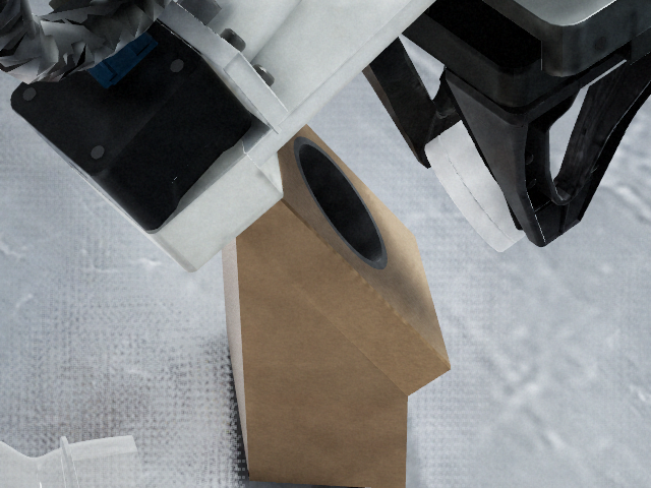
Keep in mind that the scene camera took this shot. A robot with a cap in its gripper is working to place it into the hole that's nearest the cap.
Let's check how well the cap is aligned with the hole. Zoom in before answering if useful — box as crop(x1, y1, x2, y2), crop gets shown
crop(210, 100, 580, 470)
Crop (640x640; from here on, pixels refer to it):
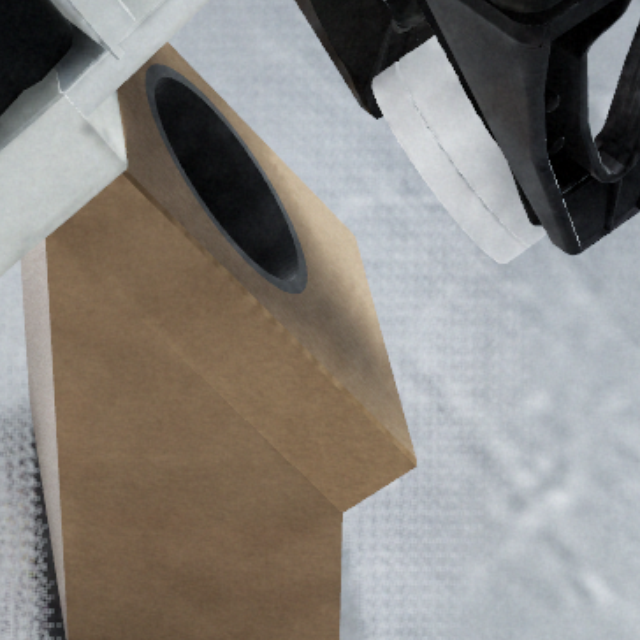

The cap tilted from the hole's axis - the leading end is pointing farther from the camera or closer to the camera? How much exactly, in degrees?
closer, 5°

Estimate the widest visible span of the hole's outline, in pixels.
240 px

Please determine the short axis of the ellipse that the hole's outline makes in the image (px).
64 px

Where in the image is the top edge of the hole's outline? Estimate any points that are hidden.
(160, 77)

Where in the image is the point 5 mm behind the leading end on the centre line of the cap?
(468, 150)

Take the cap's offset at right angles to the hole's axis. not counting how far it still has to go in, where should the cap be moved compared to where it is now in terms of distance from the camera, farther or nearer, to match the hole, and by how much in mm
farther, 7.5 mm

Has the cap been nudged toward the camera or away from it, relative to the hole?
Toward it

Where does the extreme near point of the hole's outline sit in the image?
(198, 195)

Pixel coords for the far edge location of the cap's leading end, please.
(451, 162)

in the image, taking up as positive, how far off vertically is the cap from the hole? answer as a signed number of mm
-15.3 mm

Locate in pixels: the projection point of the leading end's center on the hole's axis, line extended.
(387, 71)

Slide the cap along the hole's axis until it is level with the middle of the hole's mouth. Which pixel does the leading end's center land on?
(275, 278)

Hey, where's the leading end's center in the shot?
(438, 171)

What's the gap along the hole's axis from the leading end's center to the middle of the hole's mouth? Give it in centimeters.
2.75 cm

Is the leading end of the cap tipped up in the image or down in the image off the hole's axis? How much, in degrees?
down, 2°

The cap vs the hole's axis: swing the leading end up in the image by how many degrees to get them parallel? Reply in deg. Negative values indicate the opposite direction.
2

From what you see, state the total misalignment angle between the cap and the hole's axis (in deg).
5°
